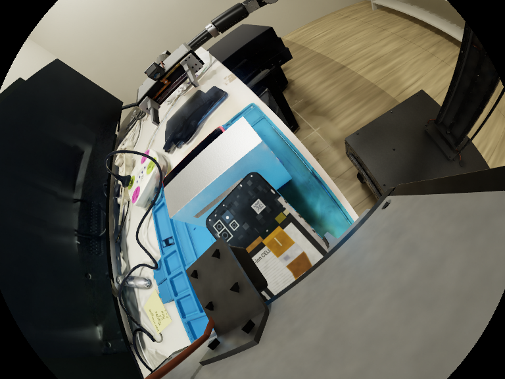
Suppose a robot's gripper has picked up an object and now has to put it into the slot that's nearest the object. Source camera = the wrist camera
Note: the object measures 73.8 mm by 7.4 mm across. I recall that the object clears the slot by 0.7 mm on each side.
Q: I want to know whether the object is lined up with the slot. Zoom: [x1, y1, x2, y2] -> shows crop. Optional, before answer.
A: [110, 90, 340, 320]
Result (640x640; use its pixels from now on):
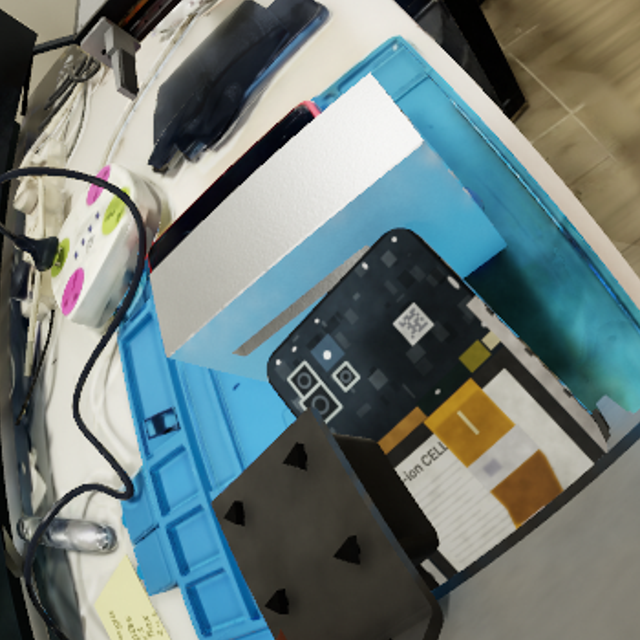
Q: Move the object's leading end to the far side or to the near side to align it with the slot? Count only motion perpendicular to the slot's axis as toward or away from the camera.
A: far side
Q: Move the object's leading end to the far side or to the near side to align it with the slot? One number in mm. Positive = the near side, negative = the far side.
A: -25.1
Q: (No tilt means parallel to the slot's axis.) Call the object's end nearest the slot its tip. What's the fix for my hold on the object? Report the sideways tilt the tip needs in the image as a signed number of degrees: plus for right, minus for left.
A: 15°
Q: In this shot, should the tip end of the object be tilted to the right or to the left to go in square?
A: It should be tilted to the right.
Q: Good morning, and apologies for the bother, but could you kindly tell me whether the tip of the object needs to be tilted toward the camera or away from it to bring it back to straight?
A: Away
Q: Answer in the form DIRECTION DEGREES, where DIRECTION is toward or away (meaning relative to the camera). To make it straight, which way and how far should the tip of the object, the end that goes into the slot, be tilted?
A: away 10
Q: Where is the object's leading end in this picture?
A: [328, 297]
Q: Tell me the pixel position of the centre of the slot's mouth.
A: [300, 305]
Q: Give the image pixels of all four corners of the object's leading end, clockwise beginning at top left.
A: [390, 225], [397, 230], [274, 360], [263, 361]
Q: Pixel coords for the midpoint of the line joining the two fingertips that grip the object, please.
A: [516, 502]
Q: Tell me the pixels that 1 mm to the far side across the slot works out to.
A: 1.3
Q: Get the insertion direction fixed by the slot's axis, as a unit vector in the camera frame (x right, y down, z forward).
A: [-0.42, -0.75, 0.51]
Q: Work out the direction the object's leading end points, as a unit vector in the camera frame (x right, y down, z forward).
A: [-0.65, -0.69, 0.31]
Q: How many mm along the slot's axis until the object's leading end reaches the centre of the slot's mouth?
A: 17.6 mm
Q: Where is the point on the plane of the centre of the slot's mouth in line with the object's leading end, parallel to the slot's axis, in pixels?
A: [311, 259]
